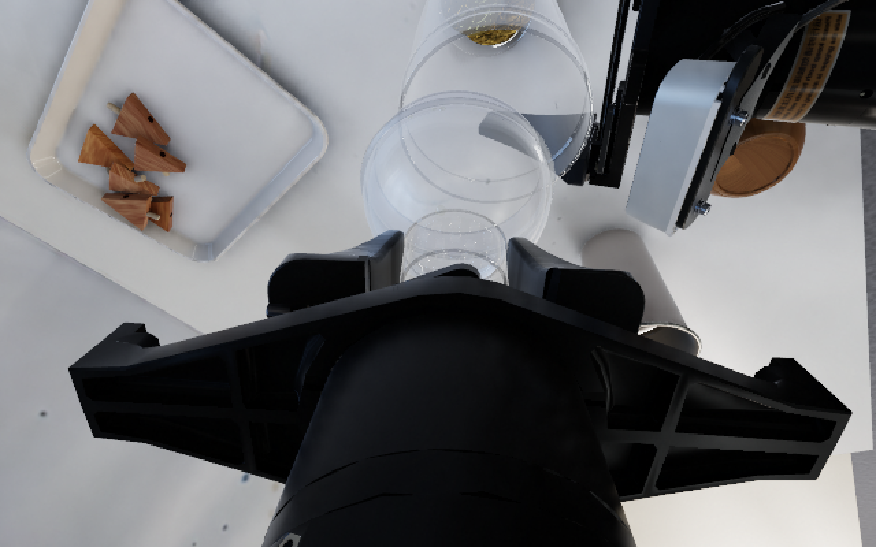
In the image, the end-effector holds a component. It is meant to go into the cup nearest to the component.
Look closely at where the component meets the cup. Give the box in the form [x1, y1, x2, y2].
[220, 0, 670, 450]
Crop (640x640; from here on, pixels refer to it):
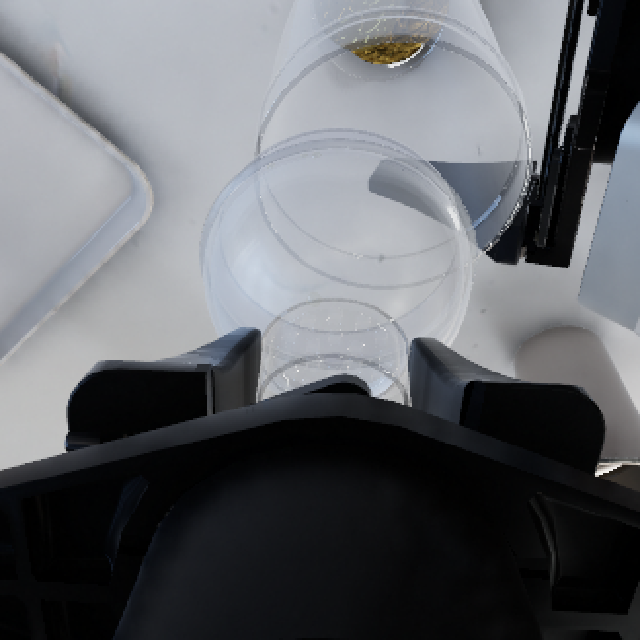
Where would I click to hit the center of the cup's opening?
(389, 182)
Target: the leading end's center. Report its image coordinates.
(337, 243)
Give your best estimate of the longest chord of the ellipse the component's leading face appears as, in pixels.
241 px
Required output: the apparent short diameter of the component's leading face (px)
205 px
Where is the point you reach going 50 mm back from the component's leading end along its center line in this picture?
(334, 345)
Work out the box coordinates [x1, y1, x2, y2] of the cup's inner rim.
[258, 42, 527, 285]
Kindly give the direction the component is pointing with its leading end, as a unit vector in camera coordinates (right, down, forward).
[0.05, -0.72, 0.69]
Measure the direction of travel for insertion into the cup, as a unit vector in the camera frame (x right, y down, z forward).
[0.05, -0.74, 0.67]
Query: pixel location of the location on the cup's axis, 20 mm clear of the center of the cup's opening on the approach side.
(392, 218)
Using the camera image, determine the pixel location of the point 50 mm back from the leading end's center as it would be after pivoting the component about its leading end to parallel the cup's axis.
(334, 348)
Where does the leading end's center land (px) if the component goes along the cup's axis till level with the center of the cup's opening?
(337, 239)
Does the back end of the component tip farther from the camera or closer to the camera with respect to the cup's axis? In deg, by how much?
Closer, 1°
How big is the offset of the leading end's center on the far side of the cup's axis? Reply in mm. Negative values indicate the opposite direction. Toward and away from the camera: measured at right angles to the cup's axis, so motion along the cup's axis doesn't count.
20.4
